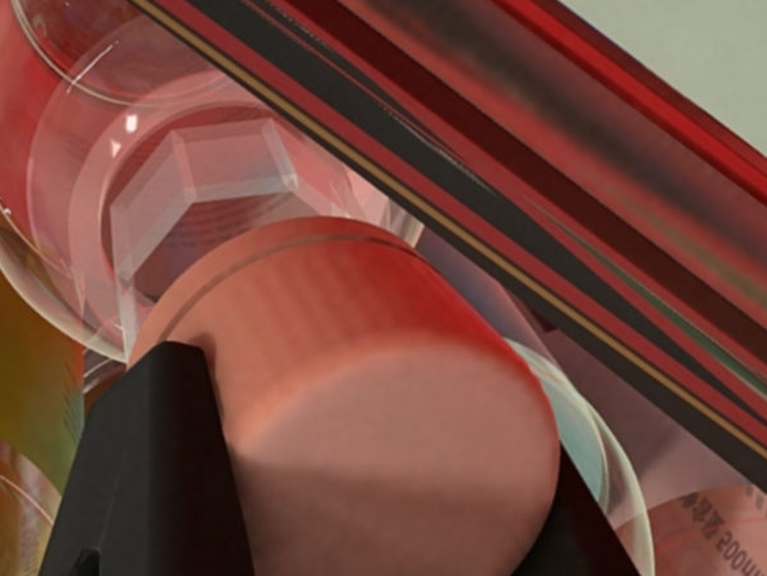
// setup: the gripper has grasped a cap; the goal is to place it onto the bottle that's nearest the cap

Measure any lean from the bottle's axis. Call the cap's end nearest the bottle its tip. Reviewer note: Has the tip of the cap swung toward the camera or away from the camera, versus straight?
The tip has swung 8° toward the camera.

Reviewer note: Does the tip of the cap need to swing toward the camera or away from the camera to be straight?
The tip needs to swing 8° away from the camera.

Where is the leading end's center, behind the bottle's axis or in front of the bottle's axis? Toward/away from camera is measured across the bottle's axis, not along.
Behind

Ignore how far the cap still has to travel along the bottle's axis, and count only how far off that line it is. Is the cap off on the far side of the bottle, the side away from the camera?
Yes

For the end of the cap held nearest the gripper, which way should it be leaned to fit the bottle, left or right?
left

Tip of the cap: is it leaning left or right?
Left.
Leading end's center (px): (292, 379)
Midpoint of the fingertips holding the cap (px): (321, 400)
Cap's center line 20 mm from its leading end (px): (387, 512)
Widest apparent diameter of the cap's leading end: 351 px
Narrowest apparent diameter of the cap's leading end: 281 px
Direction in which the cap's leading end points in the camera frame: [-0.28, -0.51, 0.81]
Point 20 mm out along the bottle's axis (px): (281, 413)
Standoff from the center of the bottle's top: 0.0050 m
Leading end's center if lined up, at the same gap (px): (257, 330)
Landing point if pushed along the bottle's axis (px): (284, 354)
